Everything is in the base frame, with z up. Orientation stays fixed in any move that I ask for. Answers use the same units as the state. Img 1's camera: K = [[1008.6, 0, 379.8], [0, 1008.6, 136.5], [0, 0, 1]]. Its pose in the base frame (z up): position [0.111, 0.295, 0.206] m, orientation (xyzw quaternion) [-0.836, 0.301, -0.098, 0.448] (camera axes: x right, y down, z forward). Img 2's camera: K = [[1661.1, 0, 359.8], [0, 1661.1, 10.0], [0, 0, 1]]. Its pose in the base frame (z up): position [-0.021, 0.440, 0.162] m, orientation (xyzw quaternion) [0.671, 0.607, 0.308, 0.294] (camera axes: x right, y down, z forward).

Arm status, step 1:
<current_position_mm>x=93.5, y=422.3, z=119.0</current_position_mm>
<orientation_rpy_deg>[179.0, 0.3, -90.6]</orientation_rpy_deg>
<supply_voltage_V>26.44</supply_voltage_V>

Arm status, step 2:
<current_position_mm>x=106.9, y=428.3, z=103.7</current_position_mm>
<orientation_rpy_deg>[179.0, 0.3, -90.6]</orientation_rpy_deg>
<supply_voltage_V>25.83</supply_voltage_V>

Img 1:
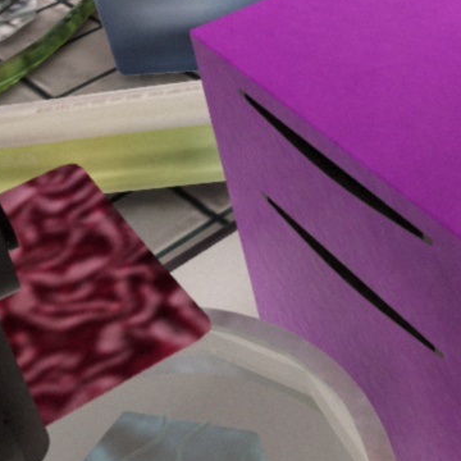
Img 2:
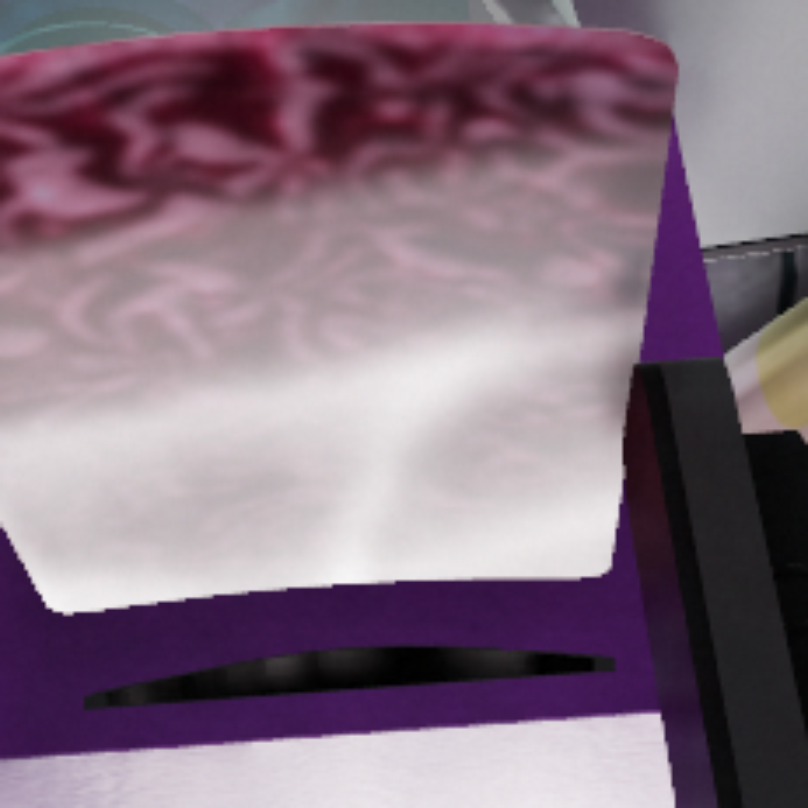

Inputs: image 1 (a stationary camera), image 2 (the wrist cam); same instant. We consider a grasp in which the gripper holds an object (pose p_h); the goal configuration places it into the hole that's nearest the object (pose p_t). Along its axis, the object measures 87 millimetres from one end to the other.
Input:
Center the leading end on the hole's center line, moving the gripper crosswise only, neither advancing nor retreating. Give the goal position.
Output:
x=106.9, y=427.4, z=99.7

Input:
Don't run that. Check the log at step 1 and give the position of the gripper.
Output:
x=93.5, y=422.3, z=119.0
